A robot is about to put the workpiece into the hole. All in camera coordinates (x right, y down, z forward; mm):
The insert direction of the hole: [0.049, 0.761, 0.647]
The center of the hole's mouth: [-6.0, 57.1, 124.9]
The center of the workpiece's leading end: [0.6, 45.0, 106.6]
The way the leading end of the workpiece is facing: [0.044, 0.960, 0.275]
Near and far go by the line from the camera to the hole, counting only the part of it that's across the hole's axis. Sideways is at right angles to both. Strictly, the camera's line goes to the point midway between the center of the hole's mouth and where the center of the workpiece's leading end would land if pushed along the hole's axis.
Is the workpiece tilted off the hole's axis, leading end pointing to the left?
yes

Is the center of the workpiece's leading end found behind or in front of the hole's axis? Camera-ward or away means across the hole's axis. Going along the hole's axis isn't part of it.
in front

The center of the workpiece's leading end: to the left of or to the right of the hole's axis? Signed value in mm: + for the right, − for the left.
+7

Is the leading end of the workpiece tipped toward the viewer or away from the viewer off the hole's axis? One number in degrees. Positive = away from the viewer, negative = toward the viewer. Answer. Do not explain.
-24
